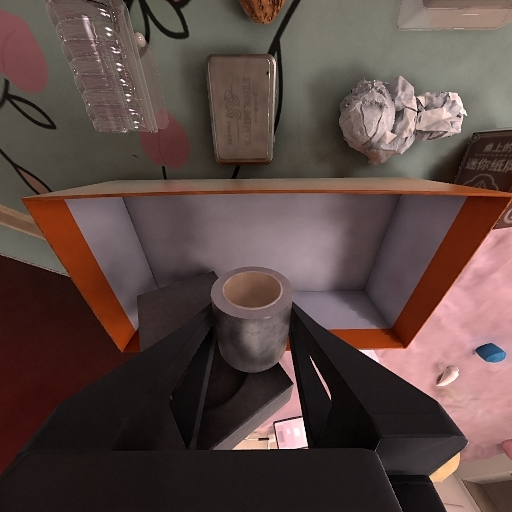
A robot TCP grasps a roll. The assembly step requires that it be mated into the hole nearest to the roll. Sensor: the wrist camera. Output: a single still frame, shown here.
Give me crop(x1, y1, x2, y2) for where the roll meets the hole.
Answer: crop(100, 230, 370, 500)
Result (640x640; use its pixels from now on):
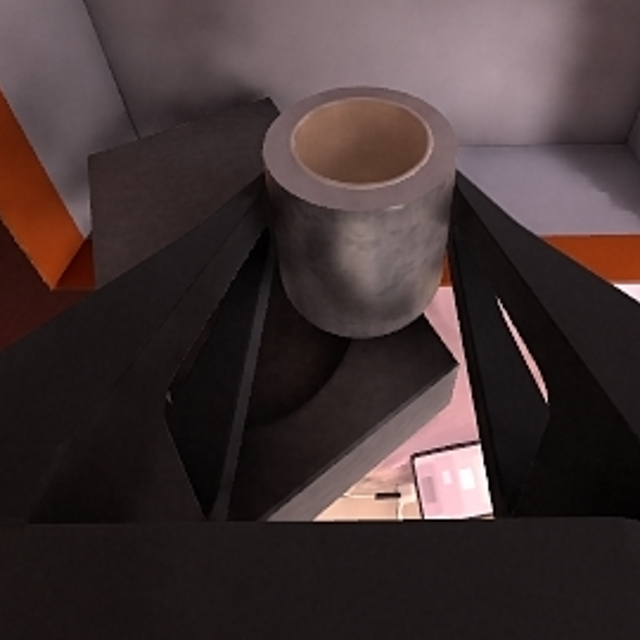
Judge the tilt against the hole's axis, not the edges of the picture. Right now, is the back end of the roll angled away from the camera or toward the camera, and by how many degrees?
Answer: Away from the camera, 3.0 degrees
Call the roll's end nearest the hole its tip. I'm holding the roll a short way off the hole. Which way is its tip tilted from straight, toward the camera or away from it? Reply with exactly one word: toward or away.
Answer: toward
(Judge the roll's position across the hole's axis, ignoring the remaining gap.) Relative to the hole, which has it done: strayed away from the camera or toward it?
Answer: away
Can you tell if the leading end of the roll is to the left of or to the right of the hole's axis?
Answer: right
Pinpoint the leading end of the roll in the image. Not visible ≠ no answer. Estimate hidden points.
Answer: (362, 255)
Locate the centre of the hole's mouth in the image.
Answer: (259, 306)
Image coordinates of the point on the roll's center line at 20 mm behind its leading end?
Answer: (361, 205)
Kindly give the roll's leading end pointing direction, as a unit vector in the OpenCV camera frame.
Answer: [0.00, 0.88, 0.47]
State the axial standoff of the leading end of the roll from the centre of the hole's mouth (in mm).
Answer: 3
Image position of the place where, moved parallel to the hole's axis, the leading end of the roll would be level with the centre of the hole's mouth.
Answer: (362, 262)
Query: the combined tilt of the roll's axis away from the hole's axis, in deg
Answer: 3.1
